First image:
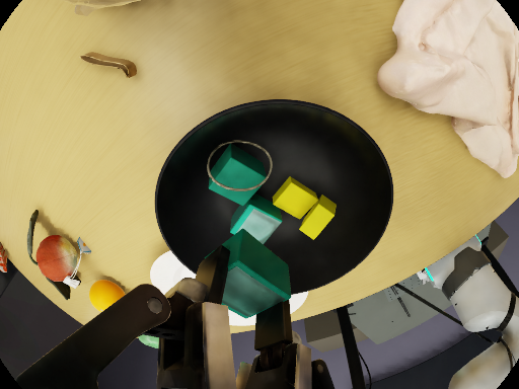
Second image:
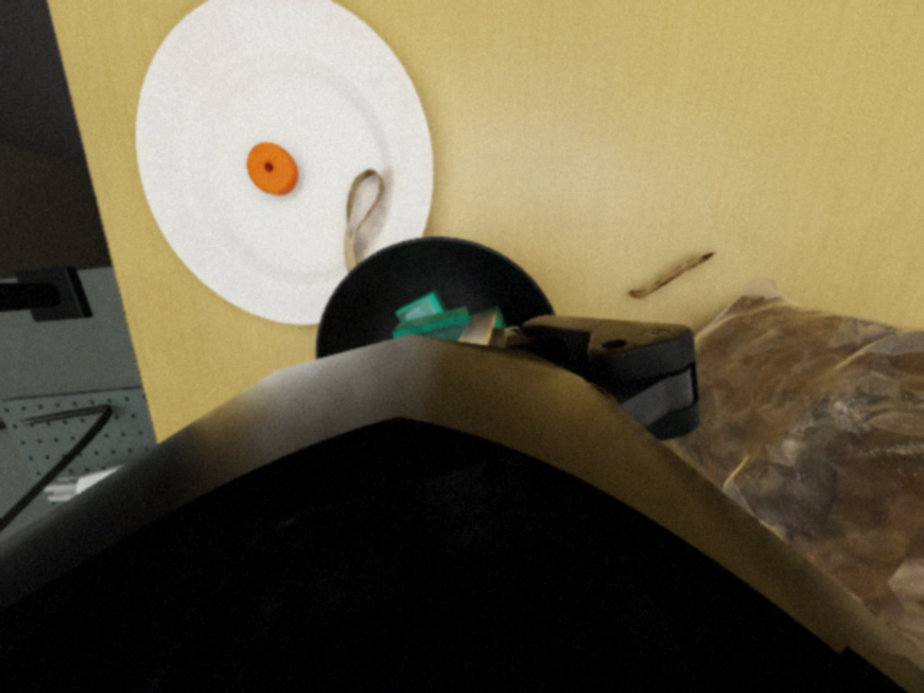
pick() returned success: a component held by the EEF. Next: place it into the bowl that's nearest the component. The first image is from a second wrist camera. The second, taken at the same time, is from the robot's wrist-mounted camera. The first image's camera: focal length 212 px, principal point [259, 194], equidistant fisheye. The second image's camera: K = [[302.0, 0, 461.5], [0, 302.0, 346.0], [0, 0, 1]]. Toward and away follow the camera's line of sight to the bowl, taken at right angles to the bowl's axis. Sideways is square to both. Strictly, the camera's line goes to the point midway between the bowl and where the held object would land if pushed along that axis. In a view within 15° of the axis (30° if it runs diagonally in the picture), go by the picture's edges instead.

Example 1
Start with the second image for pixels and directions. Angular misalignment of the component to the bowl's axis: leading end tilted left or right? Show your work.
Leading end at [439, 343]
10 mm back along its center line: [439, 347]
If it were straight, that would be at [437, 347]
The difference has a component of 1.8 px right
At about 1.75 px/mm, that's 1.8 / 1.75 = 1.0 mm
Its rear end leans asin(1.0 / 10) = 6° that way, so its leading end points left
Final answer: left
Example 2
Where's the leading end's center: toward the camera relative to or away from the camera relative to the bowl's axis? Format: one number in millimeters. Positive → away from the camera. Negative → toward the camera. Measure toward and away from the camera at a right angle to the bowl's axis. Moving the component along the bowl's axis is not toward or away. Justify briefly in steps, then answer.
The second image: leading end at [439, 343], bowl at [438, 368]
The first image: leading end at [246, 261], bowl at [277, 233]
Let g be the gap along the axis, d the offset away from the second image's camera, and s the offset to the right in the second image
s ≈ -5.3 mm
In the second image it looks -14.6 mm out along the axis: 0.33 g + 0.94 d + 0.04 s = -14.6
In the first image it looks 16.4 mm out along the axis: 0.68 g - 0.73 s = 16.4
Solving: g = 18.4 mm, d = -21.8 mm
Final answer: -21.8
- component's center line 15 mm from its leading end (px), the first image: [244, 279]
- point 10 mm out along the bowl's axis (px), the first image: [279, 243]
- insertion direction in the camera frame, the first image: [0.00, -0.53, 0.85]
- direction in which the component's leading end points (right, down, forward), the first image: [0.03, -0.45, 0.89]
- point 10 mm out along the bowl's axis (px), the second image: [436, 373]
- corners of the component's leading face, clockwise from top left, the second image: [398, 322], [465, 306], [478, 363], [415, 378]
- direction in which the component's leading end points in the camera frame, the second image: [-0.06, -0.26, 0.96]
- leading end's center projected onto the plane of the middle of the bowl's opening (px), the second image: [442, 337]
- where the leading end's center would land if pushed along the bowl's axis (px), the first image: [247, 241]
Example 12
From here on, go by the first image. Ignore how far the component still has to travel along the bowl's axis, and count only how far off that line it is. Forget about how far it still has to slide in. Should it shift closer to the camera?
Yes
